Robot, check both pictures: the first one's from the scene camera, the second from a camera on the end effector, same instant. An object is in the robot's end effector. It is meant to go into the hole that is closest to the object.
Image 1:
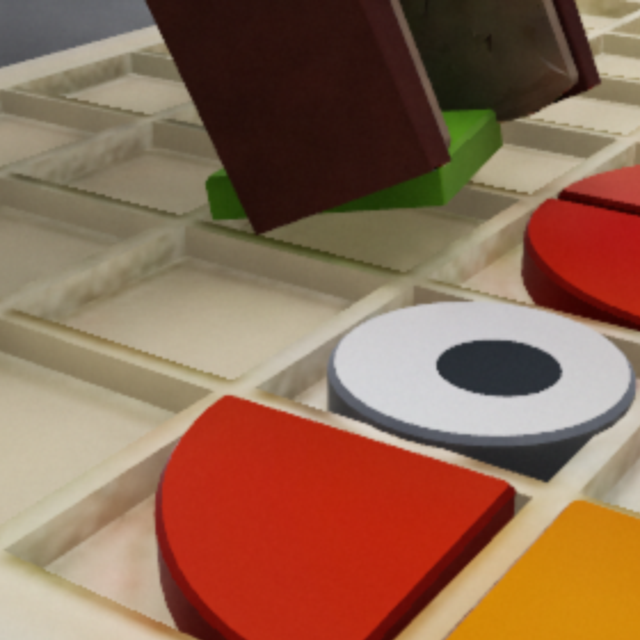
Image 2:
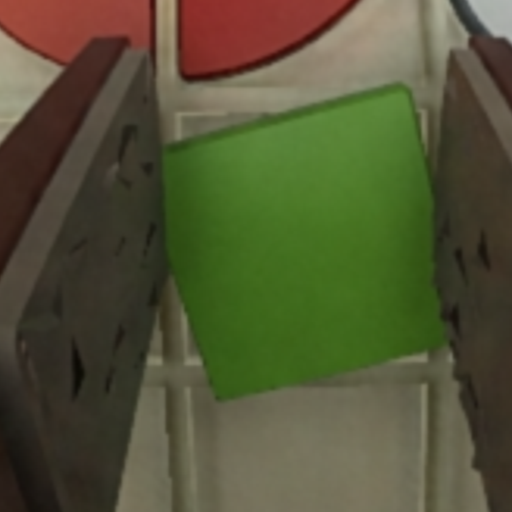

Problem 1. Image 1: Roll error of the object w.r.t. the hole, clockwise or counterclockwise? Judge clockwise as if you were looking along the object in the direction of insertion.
Counterclockwise
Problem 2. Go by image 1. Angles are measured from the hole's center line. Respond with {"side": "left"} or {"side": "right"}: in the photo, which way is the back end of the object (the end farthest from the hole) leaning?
{"side": "left"}
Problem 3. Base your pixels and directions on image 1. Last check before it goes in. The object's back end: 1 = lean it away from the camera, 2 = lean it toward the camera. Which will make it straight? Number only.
2
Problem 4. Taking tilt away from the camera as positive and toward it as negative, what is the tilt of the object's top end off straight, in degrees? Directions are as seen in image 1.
+6°
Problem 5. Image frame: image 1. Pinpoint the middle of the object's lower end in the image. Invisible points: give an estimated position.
(363, 180)
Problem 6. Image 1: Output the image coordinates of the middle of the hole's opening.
(363, 209)
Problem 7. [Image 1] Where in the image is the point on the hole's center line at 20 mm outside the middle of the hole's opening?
(365, 29)
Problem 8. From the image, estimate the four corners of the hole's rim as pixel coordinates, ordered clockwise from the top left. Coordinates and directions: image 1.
(196, 219), (329, 158), (522, 199), (405, 273)
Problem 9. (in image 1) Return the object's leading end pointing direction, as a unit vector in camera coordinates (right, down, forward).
[0.15, 0.91, 0.38]
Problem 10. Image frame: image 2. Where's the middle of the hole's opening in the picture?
(303, 239)
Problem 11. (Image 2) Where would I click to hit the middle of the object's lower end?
(306, 241)
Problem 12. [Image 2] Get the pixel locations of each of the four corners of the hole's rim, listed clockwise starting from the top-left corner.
(175, 111), (427, 108), (428, 362), (182, 366)
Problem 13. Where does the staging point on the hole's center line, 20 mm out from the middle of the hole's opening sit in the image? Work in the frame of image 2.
(306, 263)
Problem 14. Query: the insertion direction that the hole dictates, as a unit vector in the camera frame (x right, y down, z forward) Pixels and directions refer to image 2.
[-0.02, -0.06, 1.00]
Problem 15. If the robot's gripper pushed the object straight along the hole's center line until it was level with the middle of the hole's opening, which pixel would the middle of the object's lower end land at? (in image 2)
(306, 237)
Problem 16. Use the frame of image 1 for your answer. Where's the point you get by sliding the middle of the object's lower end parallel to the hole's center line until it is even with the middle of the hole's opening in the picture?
(363, 210)
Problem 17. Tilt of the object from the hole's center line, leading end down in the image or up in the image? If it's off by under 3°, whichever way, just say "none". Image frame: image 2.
Up
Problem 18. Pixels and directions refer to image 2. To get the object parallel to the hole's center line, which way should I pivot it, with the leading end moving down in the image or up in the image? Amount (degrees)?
11° down
